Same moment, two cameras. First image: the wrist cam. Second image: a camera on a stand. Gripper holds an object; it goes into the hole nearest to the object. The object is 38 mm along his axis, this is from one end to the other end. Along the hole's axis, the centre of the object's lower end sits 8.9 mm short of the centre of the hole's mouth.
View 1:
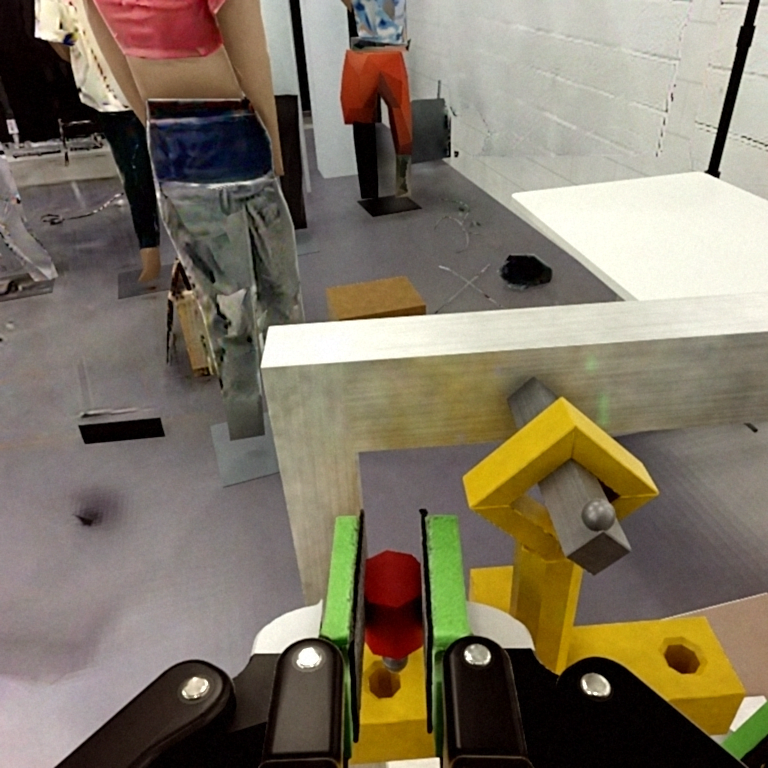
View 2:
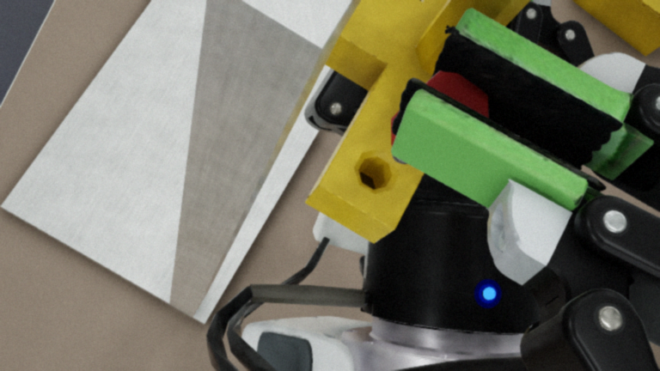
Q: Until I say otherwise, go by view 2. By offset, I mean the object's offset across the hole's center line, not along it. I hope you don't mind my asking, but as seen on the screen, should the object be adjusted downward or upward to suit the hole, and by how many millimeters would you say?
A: Downward, 1.9 mm
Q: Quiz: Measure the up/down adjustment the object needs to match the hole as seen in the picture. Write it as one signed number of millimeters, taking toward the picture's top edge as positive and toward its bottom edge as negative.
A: -1.9 mm
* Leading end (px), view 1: (395, 667)
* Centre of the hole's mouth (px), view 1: (384, 679)
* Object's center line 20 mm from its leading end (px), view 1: (393, 623)
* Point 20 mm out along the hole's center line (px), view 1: (380, 636)
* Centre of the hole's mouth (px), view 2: (376, 171)
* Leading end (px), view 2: (398, 156)
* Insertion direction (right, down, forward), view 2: [-0.21, 0.25, 0.94]
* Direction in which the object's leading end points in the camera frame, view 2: [-0.24, 0.25, 0.94]
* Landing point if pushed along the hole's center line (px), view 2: (389, 165)
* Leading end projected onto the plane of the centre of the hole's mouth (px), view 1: (396, 686)
